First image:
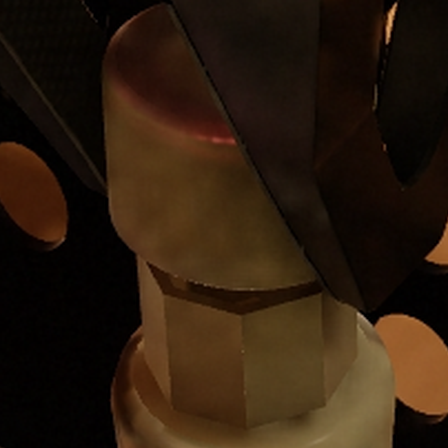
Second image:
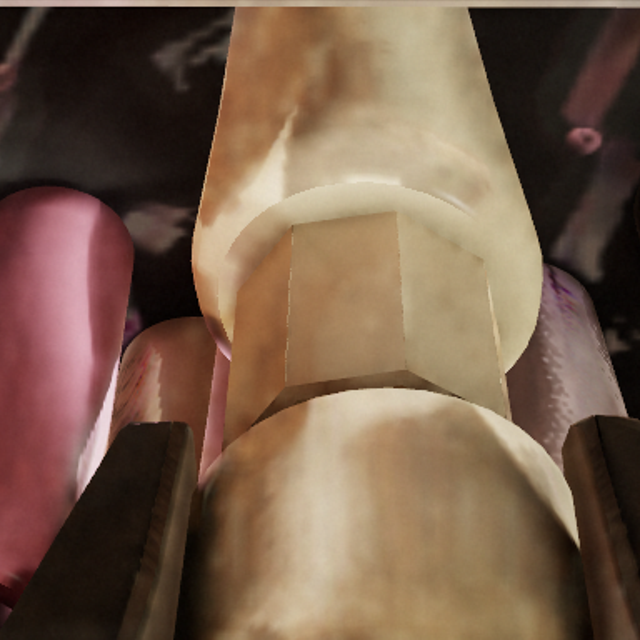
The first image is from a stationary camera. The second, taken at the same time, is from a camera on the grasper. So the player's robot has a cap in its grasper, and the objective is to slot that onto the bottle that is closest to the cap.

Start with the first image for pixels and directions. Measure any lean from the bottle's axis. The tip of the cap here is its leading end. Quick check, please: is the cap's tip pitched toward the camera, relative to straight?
Yes

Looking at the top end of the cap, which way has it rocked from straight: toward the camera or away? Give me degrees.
Away from the camera, 3°

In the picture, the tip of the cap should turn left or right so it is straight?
right

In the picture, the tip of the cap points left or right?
left

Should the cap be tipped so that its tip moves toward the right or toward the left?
Its tip should move toward the right.
